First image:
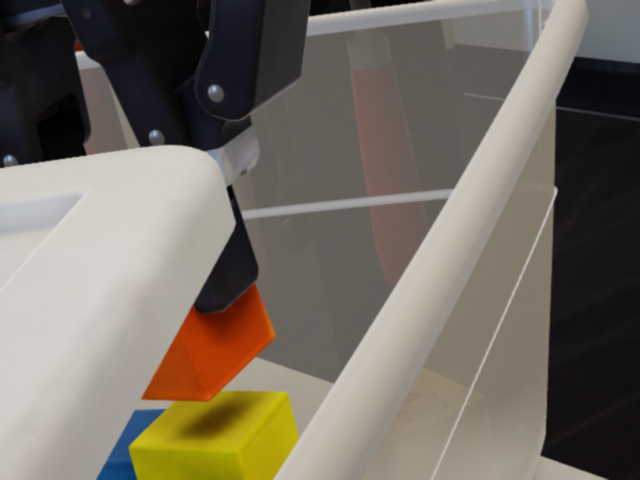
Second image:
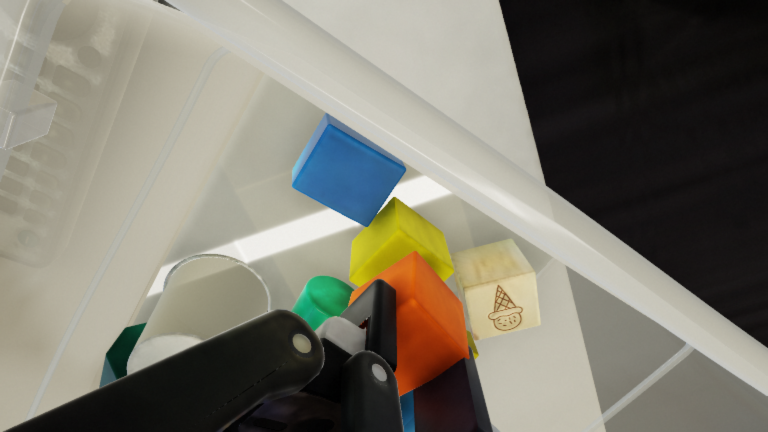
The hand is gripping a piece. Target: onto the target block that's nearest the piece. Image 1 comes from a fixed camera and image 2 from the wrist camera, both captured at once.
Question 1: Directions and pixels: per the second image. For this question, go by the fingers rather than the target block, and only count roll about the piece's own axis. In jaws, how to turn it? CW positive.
-8.9°
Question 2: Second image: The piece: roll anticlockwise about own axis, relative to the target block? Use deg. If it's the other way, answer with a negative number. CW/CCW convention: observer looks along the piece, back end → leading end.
-9.5
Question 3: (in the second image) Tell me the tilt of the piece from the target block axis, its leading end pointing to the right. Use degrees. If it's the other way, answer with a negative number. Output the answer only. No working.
7.5
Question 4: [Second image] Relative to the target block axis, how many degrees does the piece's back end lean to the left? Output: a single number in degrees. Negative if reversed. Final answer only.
7.5
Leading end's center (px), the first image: (199, 368)
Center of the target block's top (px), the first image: (209, 416)
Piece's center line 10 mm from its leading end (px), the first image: (185, 332)
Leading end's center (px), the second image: (407, 297)
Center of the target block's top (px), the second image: (402, 276)
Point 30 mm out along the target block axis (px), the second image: (411, 329)
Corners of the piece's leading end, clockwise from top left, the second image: (350, 291), (415, 248), (464, 302), (399, 340)
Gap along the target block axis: 13 mm
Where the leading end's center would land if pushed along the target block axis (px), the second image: (403, 276)
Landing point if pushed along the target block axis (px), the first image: (210, 416)
